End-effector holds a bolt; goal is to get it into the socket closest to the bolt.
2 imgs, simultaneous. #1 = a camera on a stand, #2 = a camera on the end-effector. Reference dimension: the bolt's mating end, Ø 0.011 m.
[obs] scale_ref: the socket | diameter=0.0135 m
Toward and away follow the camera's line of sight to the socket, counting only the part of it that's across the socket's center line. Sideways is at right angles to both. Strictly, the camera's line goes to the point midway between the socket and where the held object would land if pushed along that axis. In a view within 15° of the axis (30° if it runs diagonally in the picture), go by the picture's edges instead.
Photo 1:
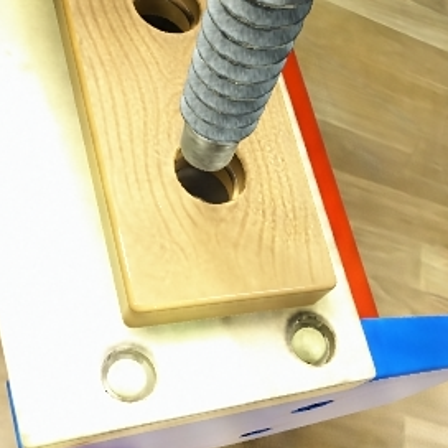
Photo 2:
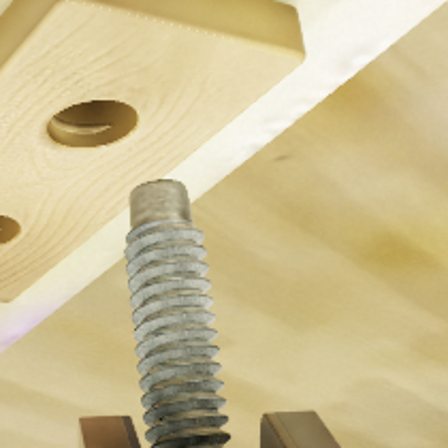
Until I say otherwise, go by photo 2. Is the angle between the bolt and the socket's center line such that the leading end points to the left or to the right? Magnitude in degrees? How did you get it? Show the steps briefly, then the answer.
Leading end at (157, 189)
30 mm back along its center line: (181, 389)
If it were straight, that would be at (186, 384)
The difference has a component of 4.5 px to the left
At about 7.52 px/mm, that's 4.5 / 7.52 = 0.6 mm
Its back end leans asin(0.6 / 30) = 1° that way, so its leading end points to the right
Final answer: 1° right

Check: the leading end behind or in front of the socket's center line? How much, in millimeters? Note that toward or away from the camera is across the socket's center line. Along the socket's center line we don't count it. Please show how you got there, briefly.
Photo 2: leading end at (157, 189), socket at (92, 125)
Photo 1: leading end at (205, 150), socket at (210, 169)
Let g be the gap along the axis, d the offset away from photo 2's camera, and s the offset to the right in photo 2
s ≈ 8.0 mm
In photo 2 it looks 10.4 mm out along the axis: 0.86 g + 0.51 d - 0.01 s = 10.4
In photo 1 it looks -2.0 mm across the axis (right is positive): -0.95 d - 0.3 s = -2.0
Solving: g = 12.4 mm, d = -0.4 mm
Final answer: 0.4 mm in front

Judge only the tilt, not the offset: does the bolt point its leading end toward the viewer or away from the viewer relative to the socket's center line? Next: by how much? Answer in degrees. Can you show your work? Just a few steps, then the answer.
If it were straight, the bolt would be seen about 62° from end-on
It's seen about 66° from end-on
Its back end leans 66 - 62 = 4° away from the viewer, so its leading end points toward the viewer
Final answer: 4° toward

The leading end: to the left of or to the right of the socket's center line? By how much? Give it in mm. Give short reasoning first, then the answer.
Leading end at (157, 189), socket at (92, 125)
Gap along the axis ≈ 12.4 mm
Pushed straight in, it lands at (146, 115)
Its miss has a component of 54.9 px to the right
Scale that way ≈ 6.88 px/mm
Offset = 54.9 / 6.88 = 8.0 mm
Final answer: 8.0 mm right
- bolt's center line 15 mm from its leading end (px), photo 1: (234, 68)
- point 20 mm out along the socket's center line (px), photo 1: (250, 84)
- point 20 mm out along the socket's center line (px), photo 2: (108, 246)
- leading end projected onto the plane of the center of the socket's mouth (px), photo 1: (185, 196)

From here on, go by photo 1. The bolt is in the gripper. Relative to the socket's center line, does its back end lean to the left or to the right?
left

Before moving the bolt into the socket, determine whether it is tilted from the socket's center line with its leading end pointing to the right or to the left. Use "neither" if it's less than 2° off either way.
right
